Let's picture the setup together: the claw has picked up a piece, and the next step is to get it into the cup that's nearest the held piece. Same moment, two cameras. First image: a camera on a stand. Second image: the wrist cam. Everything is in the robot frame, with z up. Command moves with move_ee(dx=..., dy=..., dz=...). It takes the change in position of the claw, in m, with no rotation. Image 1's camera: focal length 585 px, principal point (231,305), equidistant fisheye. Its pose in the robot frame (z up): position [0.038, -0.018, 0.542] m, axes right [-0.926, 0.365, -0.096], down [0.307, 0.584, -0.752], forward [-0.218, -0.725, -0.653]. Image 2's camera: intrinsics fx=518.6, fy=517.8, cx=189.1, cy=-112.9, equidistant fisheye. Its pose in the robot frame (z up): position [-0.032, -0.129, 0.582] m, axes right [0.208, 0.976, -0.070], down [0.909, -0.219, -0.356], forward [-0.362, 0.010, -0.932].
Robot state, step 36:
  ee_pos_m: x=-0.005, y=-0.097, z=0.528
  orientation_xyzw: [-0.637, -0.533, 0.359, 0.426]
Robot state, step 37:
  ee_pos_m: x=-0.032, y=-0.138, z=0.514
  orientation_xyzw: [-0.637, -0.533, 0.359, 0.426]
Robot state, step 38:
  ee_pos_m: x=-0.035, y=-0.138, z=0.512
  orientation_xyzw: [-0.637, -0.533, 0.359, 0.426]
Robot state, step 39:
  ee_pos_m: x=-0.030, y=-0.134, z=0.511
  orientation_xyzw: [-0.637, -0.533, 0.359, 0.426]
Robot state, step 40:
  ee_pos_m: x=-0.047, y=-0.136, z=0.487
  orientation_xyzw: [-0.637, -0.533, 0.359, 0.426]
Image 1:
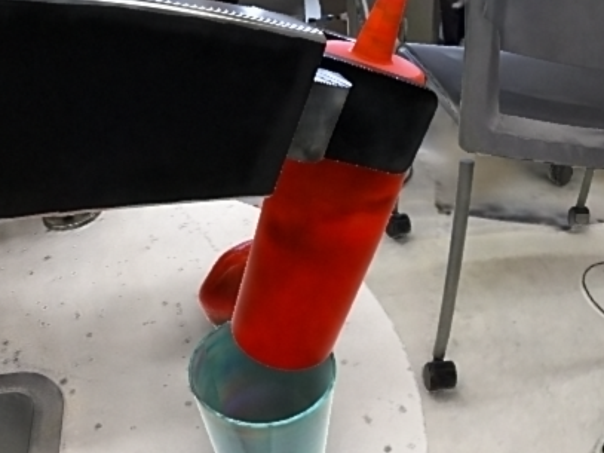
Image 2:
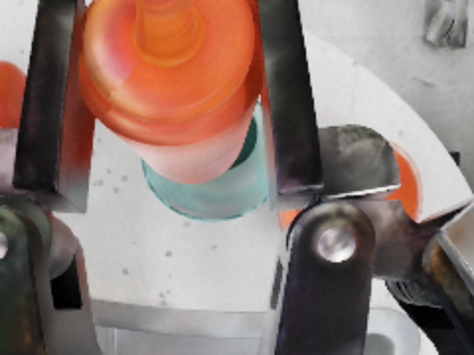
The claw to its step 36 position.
move_ee(dx=0.042, dy=0.039, dz=0.041)

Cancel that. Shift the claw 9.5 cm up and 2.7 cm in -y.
move_ee(dx=0.000, dy=-0.027, dz=0.095)
